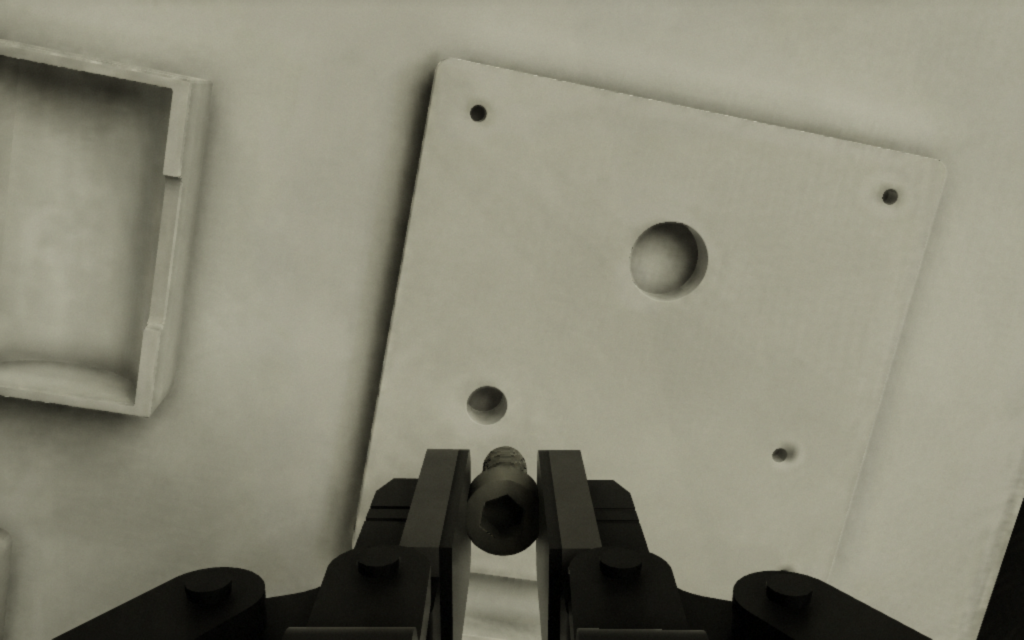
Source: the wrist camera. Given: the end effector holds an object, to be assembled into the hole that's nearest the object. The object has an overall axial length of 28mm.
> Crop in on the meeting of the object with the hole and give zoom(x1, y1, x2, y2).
zoom(390, 320, 650, 580)
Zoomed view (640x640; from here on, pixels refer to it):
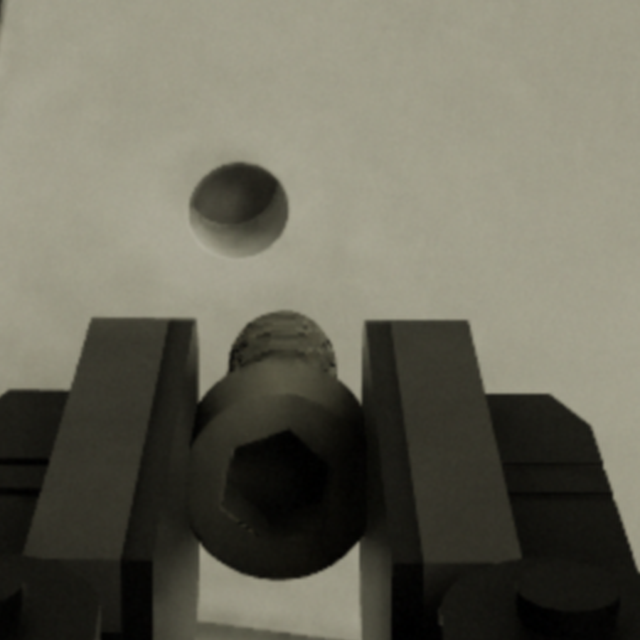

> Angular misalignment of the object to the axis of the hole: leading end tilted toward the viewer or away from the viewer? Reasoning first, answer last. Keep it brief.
If it were straight, the object would be seen about 23° from end-on
It's seen about 16° from end-on
Its back end leans 23 - 16 = 7° toward the viewer, so its leading end points away from the viewer
Final answer: Away

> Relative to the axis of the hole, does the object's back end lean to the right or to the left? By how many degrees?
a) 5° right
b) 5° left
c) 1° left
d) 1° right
b

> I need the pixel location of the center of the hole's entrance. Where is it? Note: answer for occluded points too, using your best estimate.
(238, 211)

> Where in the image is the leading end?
(282, 363)

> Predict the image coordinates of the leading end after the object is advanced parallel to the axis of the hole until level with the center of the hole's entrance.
(245, 214)

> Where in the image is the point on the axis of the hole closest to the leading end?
(274, 359)
